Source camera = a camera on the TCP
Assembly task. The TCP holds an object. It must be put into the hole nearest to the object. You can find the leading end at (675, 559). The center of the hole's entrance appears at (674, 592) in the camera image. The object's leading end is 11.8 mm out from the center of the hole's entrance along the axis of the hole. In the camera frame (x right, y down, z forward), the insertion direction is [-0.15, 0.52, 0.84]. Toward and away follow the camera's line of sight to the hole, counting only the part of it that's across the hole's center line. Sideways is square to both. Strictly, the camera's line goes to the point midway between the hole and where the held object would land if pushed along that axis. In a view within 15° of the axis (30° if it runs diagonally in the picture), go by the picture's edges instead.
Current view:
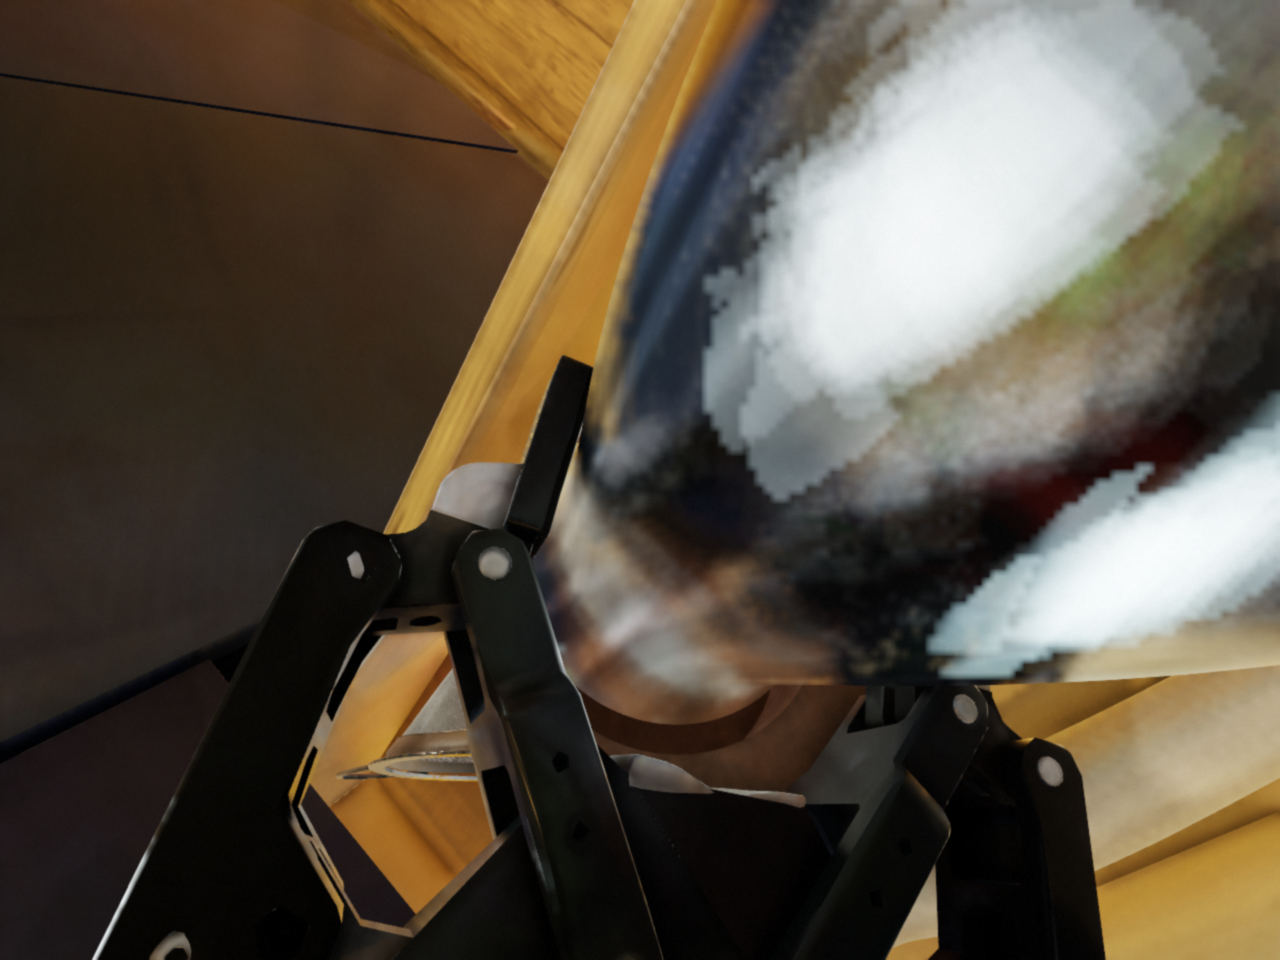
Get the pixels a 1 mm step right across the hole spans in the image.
3.9
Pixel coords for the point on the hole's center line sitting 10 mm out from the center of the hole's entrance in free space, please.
(682, 577)
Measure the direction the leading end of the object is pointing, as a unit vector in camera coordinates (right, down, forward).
[-0.29, 0.37, 0.88]
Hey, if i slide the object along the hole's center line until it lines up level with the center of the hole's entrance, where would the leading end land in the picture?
(667, 578)
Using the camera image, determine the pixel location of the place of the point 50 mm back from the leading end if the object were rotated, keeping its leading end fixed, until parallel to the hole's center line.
(728, 444)
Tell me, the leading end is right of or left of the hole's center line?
Left
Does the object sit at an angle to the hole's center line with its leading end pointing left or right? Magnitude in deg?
Left, 11 degrees
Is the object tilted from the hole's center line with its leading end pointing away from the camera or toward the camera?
Away
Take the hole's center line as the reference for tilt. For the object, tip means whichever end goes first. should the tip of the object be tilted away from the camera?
no
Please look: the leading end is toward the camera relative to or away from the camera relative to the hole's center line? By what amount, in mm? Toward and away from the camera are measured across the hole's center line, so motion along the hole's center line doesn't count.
Away, 3 mm
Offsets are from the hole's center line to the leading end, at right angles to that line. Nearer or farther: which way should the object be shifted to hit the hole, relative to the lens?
Nearer
